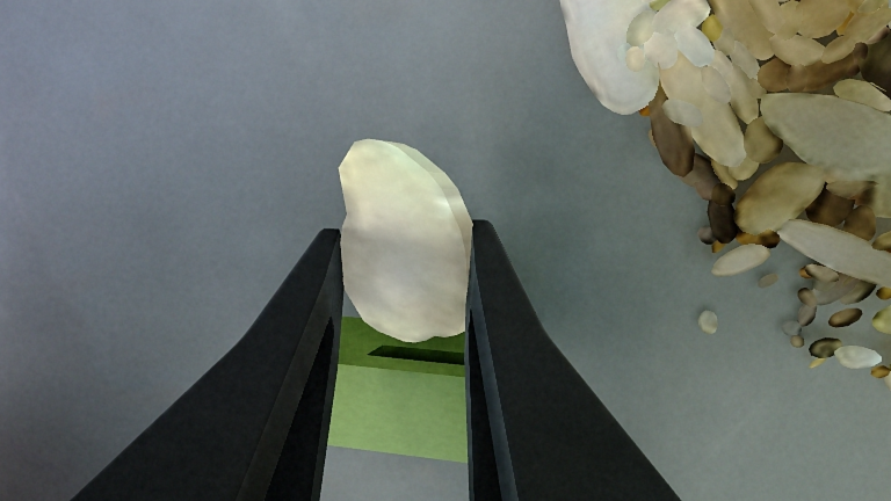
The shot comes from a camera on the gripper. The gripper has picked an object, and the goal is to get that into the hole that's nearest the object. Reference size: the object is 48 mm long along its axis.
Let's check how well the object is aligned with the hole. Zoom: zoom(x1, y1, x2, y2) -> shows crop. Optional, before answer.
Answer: zoom(280, 70, 630, 420)
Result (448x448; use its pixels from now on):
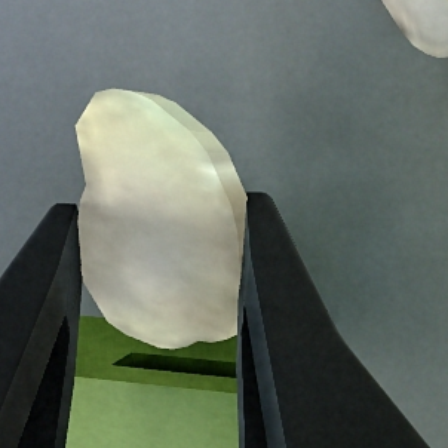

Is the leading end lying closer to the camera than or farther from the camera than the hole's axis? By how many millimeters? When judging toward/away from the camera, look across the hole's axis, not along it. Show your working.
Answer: Leading end at [177, 345], hole at [190, 365]
Gap along the axis ≈ 9.0 mm
Pushed straight in, it lands at [183, 381]
Its miss has a component of 14.4 px closer to the camera
Scale that way ≈ 4.88 px/mm
Offset = 14.4 / 4.88 = 3.0 mm
So: Closer, 3.0 mm

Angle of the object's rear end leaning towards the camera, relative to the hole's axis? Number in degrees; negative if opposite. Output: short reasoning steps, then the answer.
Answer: Leading end at [177, 345]
30 mm back along its center line: [154, 201]
If it were straight, that would be at [154, 198]
The difference has a component of 2.6 px closer to the camera
At about 4.93 px/mm, that's 2.6 / 4.93 = 0.5 mm
Its rear end leans asin(0.5 / 30) = 1° that way, so its leading end points farther from the camera
So: 1
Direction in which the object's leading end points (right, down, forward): [0.07, 0.72, 0.69]
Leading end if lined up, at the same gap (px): [185, 329]
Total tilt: 1°
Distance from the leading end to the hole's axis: 3.4 mm
